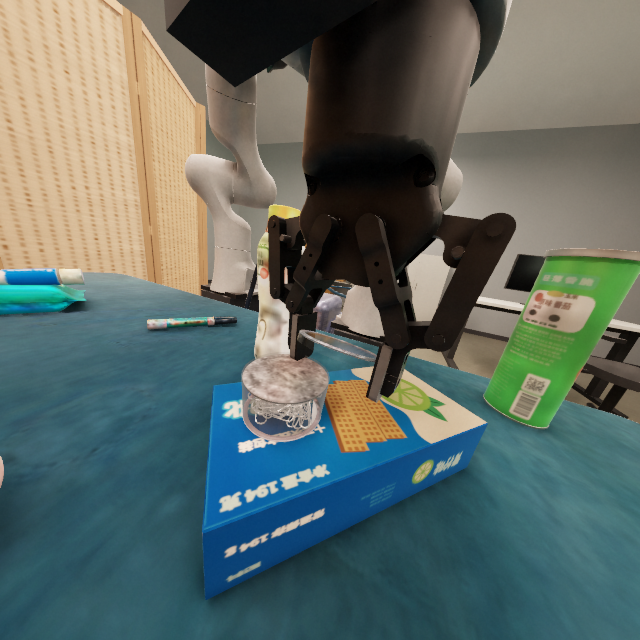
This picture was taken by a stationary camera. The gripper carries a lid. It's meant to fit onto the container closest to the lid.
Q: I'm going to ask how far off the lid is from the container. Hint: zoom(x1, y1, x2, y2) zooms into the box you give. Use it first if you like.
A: zoom(190, 240, 480, 530)
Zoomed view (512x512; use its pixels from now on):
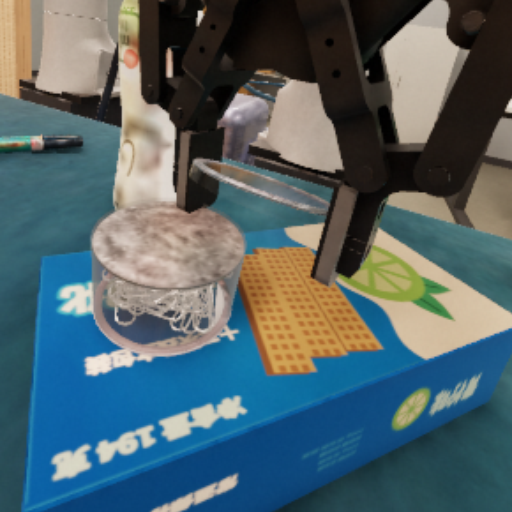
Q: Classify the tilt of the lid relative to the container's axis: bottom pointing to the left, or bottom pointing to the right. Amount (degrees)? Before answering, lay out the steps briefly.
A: Bottom at (260,197)
10 mm back along its center line: (268,174)
If it were straight, that would be at (265,174)
The difference has a component of 4.6 px to the right
At about 2.53 px/mm, that's 4.6 / 2.53 = 1.8 mm
Its upper end leans asin(1.8 / 10) = 10° that way, so its bottom points to the left
Answer: 10° left
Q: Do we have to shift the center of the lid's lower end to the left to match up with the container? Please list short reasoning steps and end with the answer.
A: Bottom at (260,197), container at (171,236)
Gap along the axis ≈ 16.8 mm
Pushed straight on, it lands at (253,234)
Its miss has a component of 81.1 px to the right
Scale that way ≈ 2.5 px/mm
Offset = 81.1 / 2.5 = 32.4 mm
Answer: yes
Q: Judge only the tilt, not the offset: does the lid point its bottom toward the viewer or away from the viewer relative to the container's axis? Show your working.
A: Bottom at (260,197)
10 mm back along its center line: (268,174)
If it were straight, that would be at (265,174)
The difference has a component of 2.5 px away from the viewer
At about 0.97 px/mm, that's 2.5 / 0.97 = 2.6 mm
Its upper end leans asin(2.6 / 10) = 15° that way, so its bottom points toward the viewer
Answer: toward
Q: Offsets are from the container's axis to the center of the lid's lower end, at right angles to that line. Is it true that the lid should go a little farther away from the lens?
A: No
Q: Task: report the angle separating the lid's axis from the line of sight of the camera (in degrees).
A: 81
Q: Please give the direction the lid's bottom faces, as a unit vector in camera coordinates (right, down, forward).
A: [-0.33, 0.95, 0.03]
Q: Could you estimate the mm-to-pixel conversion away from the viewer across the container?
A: 1.5
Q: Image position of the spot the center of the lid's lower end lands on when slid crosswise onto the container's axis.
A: (175,197)
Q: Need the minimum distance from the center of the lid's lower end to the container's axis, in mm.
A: 34.0
